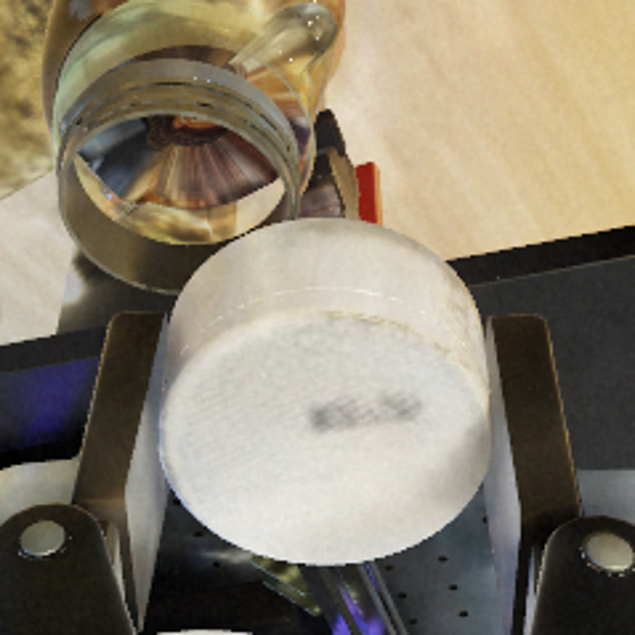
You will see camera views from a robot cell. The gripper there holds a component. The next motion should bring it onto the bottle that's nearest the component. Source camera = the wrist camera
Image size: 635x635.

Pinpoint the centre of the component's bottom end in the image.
(325, 355)
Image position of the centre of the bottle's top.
(176, 209)
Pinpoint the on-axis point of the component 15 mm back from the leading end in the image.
(325, 429)
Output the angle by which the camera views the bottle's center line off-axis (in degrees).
40 deg
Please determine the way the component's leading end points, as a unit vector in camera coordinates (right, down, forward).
[-0.01, -0.64, 0.77]
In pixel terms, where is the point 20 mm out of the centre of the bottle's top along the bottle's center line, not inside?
(165, 309)
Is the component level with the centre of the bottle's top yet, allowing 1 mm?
No
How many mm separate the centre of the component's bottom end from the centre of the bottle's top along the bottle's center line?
25 mm
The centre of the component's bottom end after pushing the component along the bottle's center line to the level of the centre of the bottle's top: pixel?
(324, 230)
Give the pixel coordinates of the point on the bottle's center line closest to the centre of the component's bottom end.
(162, 335)
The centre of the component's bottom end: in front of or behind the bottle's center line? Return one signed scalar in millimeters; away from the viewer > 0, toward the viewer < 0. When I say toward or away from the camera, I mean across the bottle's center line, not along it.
2
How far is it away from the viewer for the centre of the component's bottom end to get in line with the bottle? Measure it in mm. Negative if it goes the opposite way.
-2
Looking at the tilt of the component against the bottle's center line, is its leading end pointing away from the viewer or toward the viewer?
Away
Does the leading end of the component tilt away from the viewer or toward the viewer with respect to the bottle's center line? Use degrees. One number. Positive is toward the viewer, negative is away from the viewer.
-10
